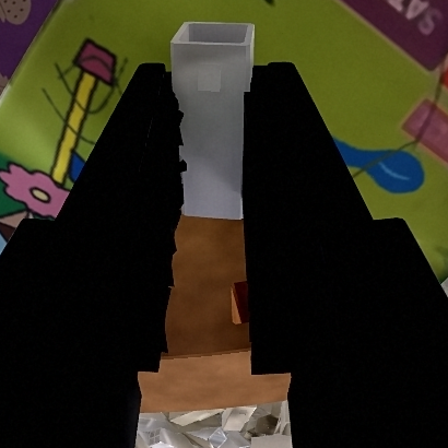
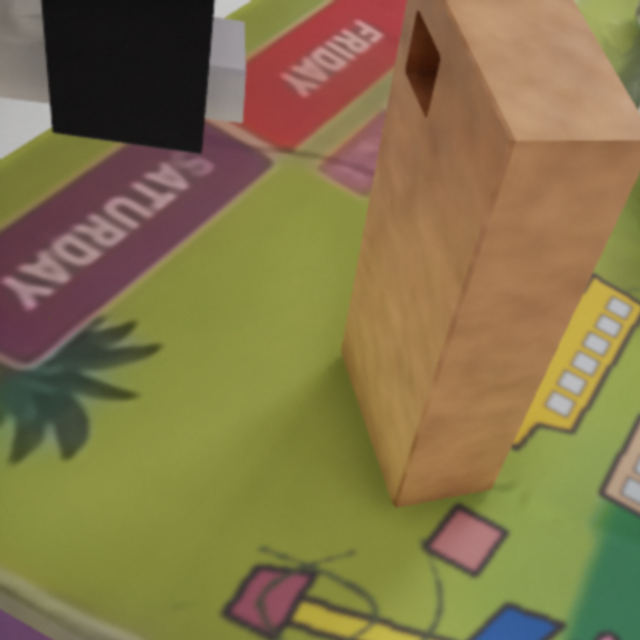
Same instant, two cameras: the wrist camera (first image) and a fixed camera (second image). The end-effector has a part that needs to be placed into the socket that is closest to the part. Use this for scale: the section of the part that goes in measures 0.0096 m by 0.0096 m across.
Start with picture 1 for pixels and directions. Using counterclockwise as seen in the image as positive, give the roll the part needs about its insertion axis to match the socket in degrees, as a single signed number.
7.8

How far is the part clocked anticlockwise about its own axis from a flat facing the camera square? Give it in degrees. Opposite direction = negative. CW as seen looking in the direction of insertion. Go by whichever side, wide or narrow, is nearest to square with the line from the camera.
-7.7

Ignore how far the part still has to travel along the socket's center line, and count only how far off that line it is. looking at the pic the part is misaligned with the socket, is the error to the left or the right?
to the left

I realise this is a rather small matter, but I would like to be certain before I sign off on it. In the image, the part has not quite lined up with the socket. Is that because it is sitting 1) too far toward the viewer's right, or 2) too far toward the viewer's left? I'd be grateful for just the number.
2

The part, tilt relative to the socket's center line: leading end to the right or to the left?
Left

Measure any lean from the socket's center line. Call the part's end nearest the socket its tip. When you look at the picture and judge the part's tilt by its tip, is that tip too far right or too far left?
The tip is too far left.

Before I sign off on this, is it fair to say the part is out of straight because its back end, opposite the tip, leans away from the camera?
No

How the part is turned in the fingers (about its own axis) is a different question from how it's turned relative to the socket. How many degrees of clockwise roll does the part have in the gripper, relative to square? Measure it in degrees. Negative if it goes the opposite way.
6.9
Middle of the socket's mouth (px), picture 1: [260, 298]
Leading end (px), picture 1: [216, 199]
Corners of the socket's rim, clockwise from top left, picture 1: [230, 283], [285, 274], [292, 315], [232, 324]
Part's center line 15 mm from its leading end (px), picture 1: [215, 110]
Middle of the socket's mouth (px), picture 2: [422, 64]
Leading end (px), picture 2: [243, 73]
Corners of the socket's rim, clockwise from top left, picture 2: [417, 7], [441, 57], [426, 120], [404, 71]
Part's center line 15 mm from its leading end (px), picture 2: [107, 53]
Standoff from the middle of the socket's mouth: 24.2 mm
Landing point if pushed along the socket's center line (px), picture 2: [429, 77]
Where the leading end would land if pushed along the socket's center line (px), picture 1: [242, 302]

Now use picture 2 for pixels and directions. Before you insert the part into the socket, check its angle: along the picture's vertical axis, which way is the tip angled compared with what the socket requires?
Down

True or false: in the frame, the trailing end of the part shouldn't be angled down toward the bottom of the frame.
False

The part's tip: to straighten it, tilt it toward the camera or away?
Away, by 8.4°.
